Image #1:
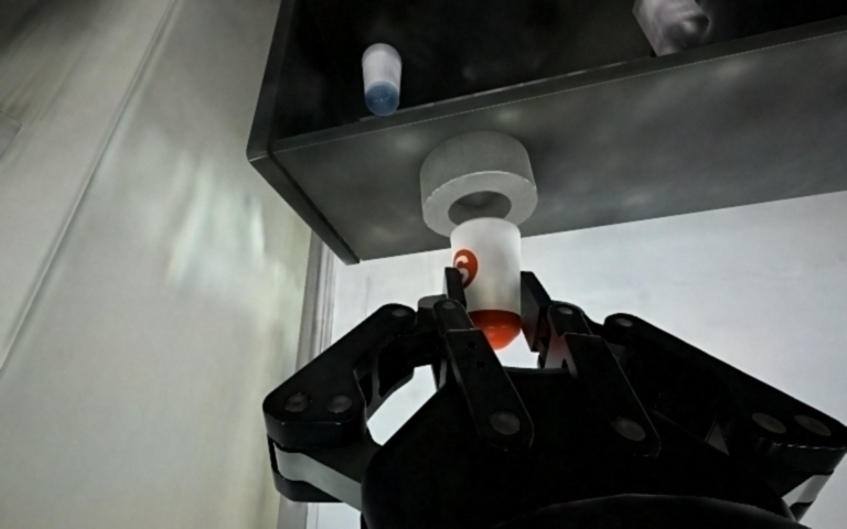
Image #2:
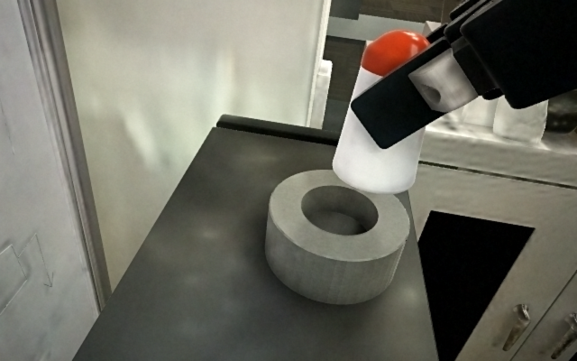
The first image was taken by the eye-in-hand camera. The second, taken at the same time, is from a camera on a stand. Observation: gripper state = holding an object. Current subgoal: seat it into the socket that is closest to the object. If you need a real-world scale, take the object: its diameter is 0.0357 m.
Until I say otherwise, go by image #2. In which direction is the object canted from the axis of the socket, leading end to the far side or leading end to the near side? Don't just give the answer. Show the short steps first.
Leading end at (372, 174)
50 mm back along its center line: (401, 59)
If it were straight, that would be at (401, 62)
The difference has a component of 3.7 px to the far side
At about 0.84 px/mm, that's 3.7 / 0.84 = 4.4 mm
Its tail end leans asin(4.4 / 50) = 5° that way, so its leading end points to the near side
Final answer: near side
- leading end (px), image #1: (484, 234)
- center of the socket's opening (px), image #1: (479, 210)
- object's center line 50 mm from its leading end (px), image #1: (489, 327)
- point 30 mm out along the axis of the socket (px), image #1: (486, 256)
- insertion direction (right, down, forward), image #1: [-0.05, -0.90, 0.44]
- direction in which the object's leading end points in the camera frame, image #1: [0.03, -0.90, 0.43]
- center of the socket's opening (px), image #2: (339, 208)
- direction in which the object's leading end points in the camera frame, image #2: [-0.12, 0.86, 0.50]
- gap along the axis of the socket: 22.0 mm
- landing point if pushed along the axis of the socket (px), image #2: (361, 213)
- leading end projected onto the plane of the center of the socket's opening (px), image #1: (479, 200)
